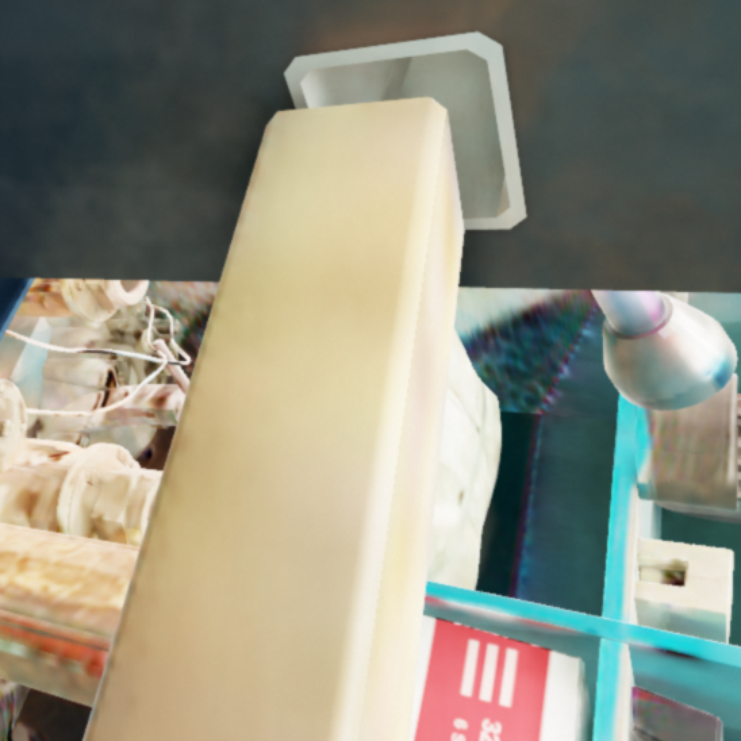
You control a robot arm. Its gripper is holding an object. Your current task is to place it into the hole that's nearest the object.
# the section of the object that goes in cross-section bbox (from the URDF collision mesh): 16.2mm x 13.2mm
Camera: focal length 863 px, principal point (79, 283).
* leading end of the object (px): (369, 167)
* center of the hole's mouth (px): (405, 145)
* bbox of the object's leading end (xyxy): [266, 84, 466, 231]
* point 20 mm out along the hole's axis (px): (349, 331)
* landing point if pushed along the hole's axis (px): (379, 138)
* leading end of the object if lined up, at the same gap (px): (396, 174)
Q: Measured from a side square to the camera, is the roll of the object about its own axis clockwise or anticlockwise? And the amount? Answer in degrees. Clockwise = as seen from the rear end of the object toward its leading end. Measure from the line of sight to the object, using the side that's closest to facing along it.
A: anticlockwise, 17°
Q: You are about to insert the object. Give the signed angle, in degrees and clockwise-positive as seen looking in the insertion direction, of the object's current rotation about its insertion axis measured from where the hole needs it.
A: +3°
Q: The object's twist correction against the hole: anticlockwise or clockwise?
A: The twist correction is anticlockwise.
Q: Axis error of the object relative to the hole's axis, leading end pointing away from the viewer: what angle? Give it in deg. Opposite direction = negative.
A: -2
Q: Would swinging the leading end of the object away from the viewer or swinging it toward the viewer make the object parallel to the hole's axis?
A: away
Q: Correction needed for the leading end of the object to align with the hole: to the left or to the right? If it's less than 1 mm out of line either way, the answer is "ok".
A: right
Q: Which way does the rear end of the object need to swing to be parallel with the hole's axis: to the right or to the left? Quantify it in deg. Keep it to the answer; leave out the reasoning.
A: left, 5°
